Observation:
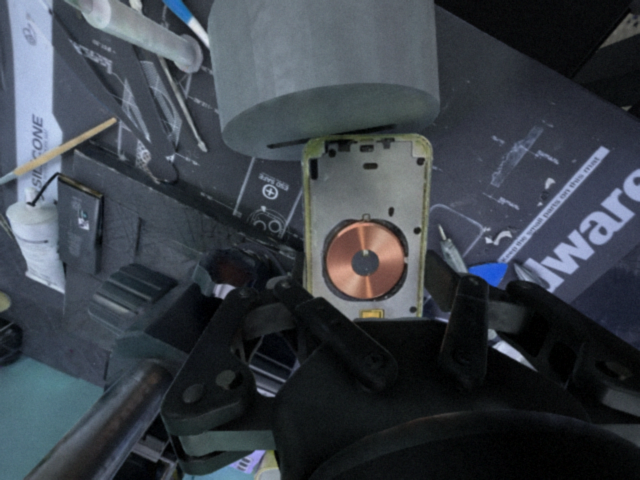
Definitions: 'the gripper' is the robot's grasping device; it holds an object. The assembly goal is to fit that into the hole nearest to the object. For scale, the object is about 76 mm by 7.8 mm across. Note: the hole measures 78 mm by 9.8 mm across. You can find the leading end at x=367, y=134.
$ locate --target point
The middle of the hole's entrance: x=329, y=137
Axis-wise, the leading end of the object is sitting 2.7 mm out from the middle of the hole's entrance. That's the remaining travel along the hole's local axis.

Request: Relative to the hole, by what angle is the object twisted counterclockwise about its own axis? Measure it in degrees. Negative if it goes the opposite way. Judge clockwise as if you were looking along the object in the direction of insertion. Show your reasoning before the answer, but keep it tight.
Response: Across its leading end, its midline runs from x=313, y=135 to x=420, y=133
Matched to the hole, that would run from x=314, y=137 to x=423, y=131
So it's rolled about 9° clockwise
Final answer: -9

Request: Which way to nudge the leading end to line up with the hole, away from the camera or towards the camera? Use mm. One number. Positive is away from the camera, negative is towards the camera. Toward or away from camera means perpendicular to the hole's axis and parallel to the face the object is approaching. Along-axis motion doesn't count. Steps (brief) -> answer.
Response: Leading end at x=367, y=134, hole at x=329, y=137
Gap along the axis ≈ 2.7 mm
Pushed straight in, it lands at x=366, y=129
Its miss has a component of 1.5 px towards the camera
Scale that way ≈ 0.52 px/mm
Offset = 1.5 / 0.52 = 2.9 mm
Final answer: 2.9

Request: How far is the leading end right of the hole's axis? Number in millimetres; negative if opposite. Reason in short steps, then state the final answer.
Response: Leading end at x=367, y=134, hole at x=329, y=137
Gap along the axis ≈ 2.7 mm
Pushed straight in, it lands at x=366, y=129
Its miss has a component of 38.2 px right
Scale that way ≈ 1.74 px/mm
Offset = 38.2 / 1.74 = 22.0 mm
Final answer: 22.0

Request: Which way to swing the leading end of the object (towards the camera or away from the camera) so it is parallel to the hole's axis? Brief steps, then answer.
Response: If it were straight, the object would be seen about 75° from end-on
It's seen about 79° from end-on
Its rear end leans 79 - 75 = 4° away from the camera, so its leading end points towards the camera
Final answer: Away

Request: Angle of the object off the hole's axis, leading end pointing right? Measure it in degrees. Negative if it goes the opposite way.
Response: 6

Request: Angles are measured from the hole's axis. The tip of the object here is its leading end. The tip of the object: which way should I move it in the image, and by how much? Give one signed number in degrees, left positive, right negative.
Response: 6°
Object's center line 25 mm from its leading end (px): x=366, y=179
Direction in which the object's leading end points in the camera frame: [-0.02, -0.98, -0.20]
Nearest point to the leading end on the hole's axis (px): x=329, y=141
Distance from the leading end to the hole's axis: 22.2 mm
